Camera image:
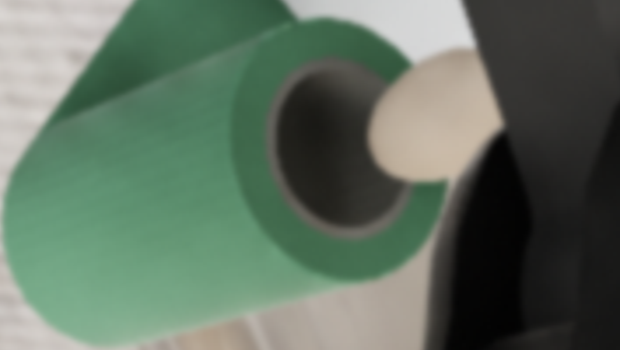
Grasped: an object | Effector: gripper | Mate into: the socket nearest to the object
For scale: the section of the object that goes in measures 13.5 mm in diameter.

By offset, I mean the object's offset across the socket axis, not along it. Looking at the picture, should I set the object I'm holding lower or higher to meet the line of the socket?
higher

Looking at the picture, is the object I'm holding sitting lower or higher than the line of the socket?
lower

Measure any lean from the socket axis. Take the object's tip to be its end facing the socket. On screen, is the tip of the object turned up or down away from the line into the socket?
down

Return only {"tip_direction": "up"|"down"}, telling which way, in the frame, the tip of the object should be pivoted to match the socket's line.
{"tip_direction": "up"}

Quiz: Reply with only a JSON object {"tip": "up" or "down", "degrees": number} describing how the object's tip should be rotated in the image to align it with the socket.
{"tip": "up", "degrees": 7}

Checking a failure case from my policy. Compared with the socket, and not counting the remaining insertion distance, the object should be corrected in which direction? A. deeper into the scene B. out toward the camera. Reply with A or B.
B

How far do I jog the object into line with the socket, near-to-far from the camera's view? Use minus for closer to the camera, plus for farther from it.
-1.9 mm

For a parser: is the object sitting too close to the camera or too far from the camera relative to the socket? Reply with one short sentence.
It is too far from the camera.

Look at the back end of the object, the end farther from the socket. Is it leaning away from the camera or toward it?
Away

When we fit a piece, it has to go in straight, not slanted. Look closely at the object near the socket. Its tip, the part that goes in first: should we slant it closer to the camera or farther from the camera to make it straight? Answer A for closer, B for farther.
B
